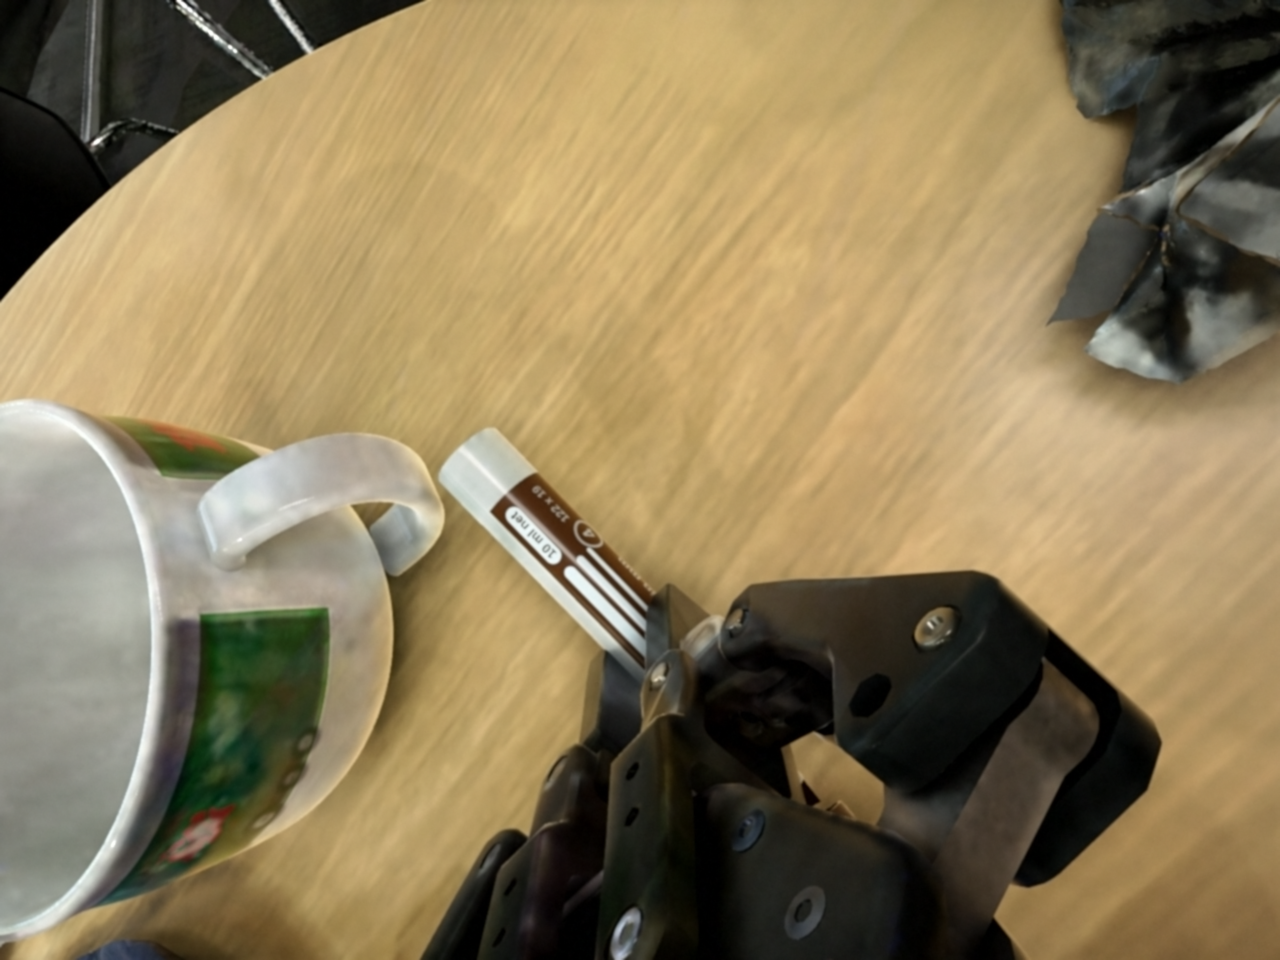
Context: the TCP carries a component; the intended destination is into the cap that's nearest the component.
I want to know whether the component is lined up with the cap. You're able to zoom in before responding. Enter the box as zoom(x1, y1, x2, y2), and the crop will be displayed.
zoom(750, 750, 880, 880)
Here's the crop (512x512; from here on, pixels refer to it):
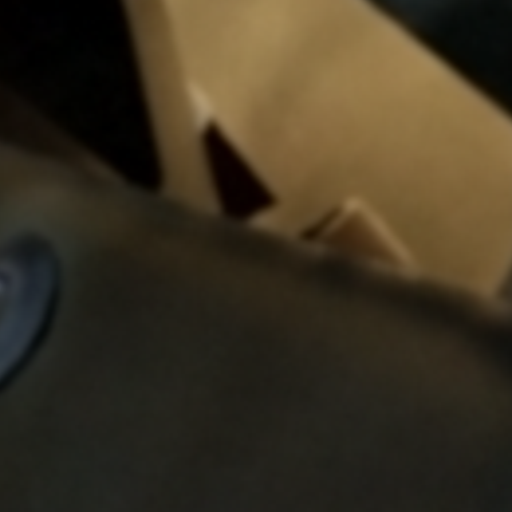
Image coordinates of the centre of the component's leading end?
(258, 229)
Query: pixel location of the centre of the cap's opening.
(248, 281)
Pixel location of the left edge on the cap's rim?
(147, 357)
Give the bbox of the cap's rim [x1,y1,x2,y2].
[148, 205, 348, 357]
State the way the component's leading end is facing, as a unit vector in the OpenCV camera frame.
[0.70, 0.70, -0.12]
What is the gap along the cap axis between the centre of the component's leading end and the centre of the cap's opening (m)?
0.0018 m
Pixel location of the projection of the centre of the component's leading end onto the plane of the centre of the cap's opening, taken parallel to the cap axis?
(279, 258)
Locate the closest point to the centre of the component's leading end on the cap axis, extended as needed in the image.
(228, 252)
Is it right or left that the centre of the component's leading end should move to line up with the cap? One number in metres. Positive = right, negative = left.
-0.0021
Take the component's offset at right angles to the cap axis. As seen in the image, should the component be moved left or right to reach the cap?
Left
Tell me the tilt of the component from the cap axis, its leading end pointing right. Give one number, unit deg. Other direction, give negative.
9
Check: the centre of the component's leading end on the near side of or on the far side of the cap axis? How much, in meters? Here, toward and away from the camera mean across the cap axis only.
Hard to tell from this view: probably between 0.0100 m to the near side and 0.0040 m to the far side. A closer look or another angle would help.
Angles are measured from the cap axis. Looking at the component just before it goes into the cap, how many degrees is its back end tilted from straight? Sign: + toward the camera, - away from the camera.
+13°
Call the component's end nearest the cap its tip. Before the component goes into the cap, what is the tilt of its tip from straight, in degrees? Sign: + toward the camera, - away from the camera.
-13°
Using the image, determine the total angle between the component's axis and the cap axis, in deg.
16°
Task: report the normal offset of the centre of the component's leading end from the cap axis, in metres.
0.0021 m
